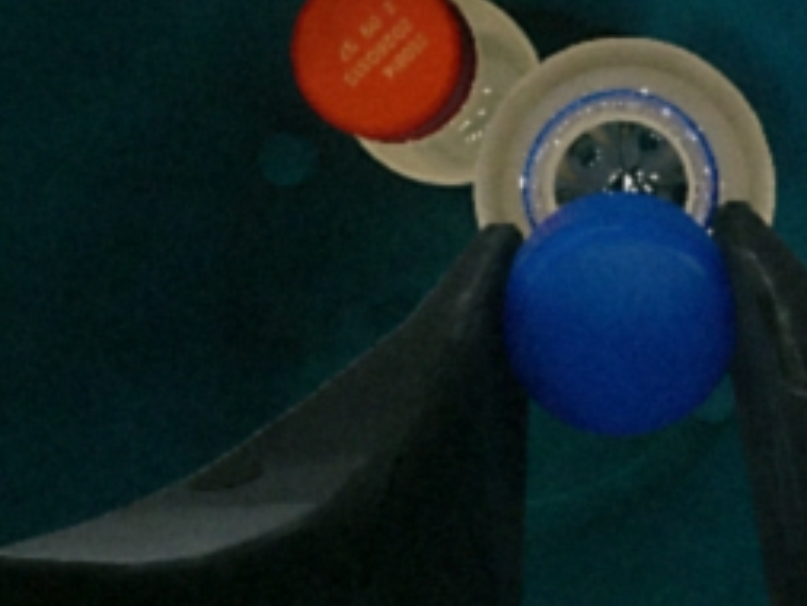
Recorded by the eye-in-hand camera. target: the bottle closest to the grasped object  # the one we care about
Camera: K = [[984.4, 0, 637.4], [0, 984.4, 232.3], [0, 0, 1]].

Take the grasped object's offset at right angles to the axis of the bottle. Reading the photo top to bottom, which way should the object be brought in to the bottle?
Toward the top

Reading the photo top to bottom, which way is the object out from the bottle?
Toward the bottom

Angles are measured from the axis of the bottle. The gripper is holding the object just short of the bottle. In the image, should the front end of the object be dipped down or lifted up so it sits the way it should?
down

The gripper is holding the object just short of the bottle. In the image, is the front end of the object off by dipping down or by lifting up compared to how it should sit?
up

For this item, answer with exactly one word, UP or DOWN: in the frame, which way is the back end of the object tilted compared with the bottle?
DOWN
